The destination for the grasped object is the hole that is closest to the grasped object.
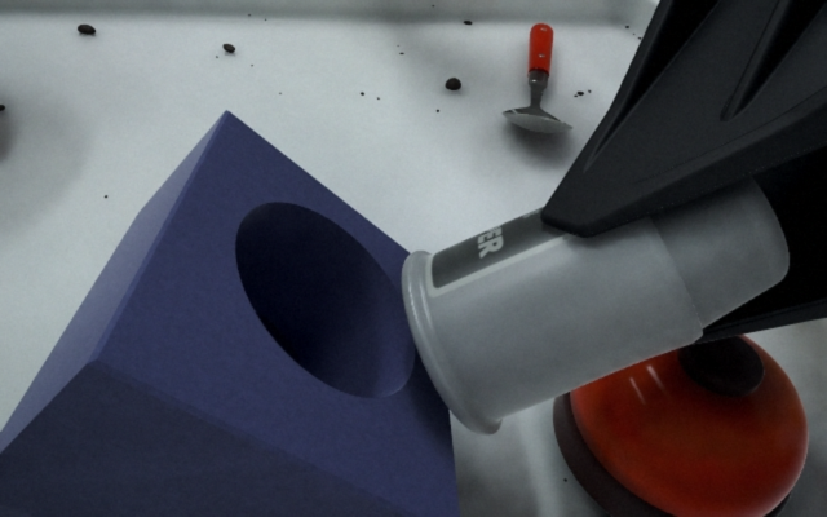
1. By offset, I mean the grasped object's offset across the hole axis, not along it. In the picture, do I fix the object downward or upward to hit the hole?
Fix it upward in the picture.

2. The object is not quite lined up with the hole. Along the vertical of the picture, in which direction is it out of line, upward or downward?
Downward

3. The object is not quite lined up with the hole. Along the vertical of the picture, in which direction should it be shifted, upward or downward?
Upward

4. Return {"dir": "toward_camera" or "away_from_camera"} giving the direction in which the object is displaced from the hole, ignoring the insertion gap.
{"dir": "away_from_camera"}

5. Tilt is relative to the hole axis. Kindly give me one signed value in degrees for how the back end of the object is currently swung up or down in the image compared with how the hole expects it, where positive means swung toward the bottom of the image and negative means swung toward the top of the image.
+12°

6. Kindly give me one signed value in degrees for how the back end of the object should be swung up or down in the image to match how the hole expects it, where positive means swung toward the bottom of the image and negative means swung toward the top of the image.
-12°

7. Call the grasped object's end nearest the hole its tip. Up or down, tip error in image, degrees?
Up 12°

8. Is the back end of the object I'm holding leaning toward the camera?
No.
